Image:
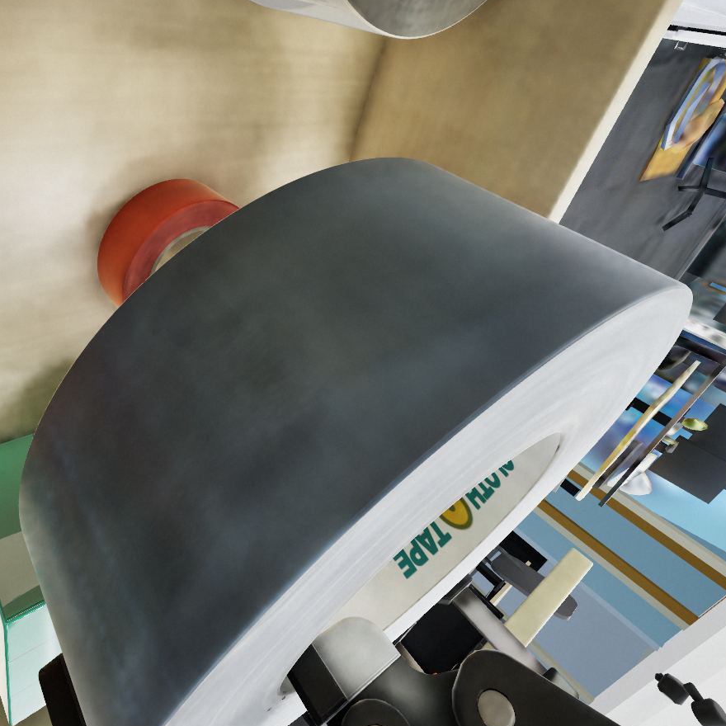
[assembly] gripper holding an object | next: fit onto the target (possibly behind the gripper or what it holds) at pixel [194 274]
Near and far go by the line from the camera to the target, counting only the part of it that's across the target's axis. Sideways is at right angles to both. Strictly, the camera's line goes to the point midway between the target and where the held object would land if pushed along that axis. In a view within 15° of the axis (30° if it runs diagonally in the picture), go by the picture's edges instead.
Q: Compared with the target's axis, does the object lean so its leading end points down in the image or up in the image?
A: up
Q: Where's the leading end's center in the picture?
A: [286, 406]
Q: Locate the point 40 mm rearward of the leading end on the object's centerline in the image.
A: [399, 534]
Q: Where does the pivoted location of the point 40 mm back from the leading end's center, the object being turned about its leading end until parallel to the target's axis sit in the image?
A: [408, 524]
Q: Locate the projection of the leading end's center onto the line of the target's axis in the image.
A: [309, 374]
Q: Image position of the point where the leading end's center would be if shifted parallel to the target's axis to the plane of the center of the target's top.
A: [176, 300]
